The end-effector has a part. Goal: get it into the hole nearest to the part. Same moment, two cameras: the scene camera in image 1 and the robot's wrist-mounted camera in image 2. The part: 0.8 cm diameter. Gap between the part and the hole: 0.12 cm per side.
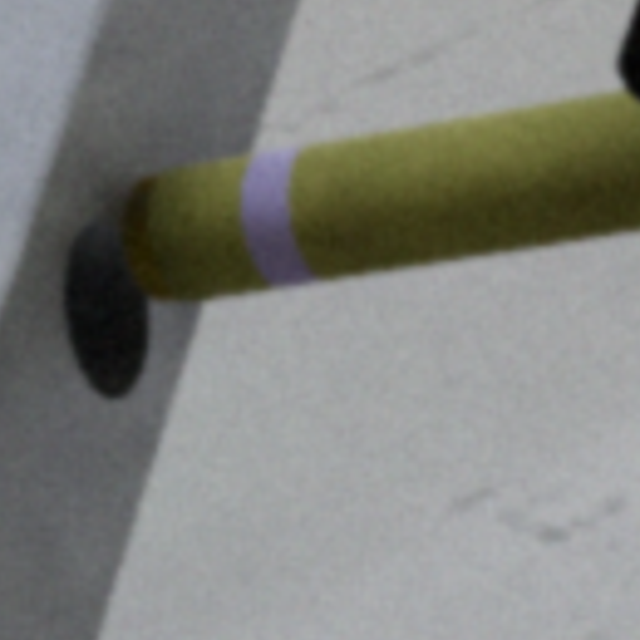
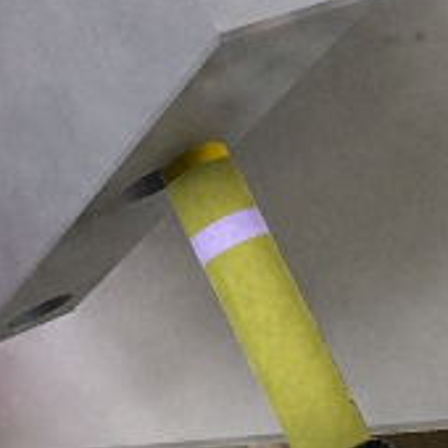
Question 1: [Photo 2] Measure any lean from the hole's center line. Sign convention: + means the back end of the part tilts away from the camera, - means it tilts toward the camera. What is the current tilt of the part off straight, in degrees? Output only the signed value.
-2
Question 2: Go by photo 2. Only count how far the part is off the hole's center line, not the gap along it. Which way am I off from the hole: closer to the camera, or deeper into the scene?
Closer to the camera.
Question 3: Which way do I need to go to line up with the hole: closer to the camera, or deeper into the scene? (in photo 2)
Deeper into the scene.
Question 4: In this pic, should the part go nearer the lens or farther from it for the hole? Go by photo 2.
Farther
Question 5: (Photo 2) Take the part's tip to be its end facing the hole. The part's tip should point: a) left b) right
a
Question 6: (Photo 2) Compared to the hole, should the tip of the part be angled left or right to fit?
Left.
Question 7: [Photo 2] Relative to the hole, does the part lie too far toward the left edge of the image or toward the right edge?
It lies too far toward the right edge.
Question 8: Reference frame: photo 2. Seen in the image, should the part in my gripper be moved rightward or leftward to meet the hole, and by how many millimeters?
Leftward, 4.3 mm
